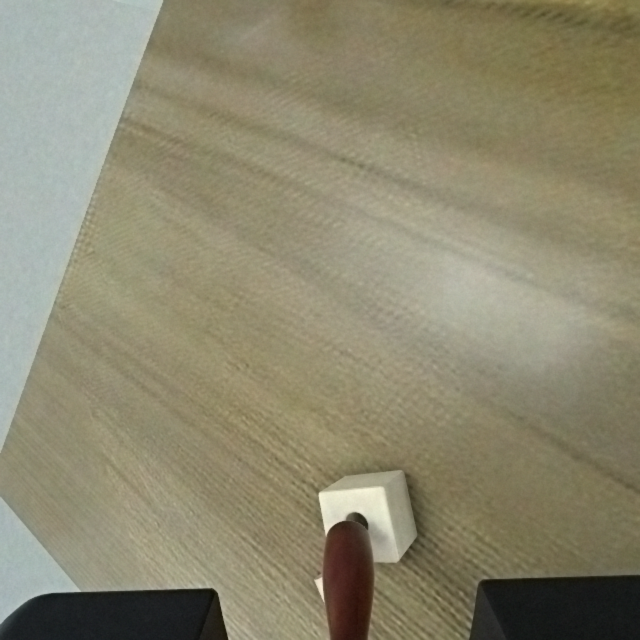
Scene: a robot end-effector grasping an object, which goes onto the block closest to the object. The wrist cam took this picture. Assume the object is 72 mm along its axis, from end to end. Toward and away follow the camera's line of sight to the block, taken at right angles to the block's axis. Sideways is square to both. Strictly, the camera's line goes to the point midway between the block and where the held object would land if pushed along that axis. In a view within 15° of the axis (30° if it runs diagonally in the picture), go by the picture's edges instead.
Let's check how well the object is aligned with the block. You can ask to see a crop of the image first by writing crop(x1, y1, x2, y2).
crop(200, 400, 440, 640)
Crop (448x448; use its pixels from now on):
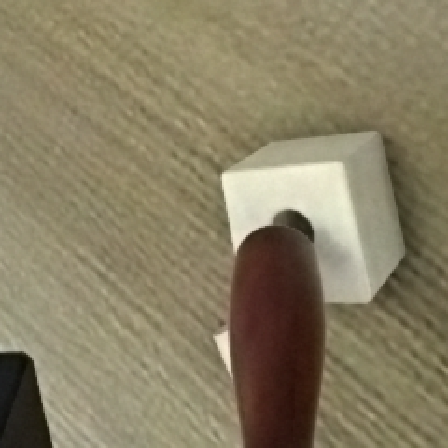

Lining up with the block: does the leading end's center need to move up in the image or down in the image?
Up

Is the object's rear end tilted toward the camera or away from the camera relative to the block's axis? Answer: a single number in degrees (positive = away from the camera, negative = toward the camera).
-7

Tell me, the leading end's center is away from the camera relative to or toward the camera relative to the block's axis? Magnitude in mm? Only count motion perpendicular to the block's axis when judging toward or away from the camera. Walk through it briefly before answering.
Leading end at [276, 259], block at [291, 235]
Gap along the axis ≈ 7.3 mm
Pushed straight on, it lands at [289, 247]
Its miss has a component of 8.4 px away from the camera
Scale that way ≈ 4.1 px/mm
Offset = 8.4 / 4.1 = 2.0 mm
Answer: Away, 2.0 mm

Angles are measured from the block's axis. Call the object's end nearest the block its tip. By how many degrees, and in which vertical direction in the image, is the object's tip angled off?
28° up

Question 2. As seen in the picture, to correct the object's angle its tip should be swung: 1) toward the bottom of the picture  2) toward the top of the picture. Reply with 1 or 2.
1
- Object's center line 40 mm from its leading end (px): [283, 418]
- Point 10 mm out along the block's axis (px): [272, 252]
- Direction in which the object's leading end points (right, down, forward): [0.03, -0.20, 0.98]
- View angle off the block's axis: 30°
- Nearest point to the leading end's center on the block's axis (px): [277, 247]
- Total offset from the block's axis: 2.6 mm
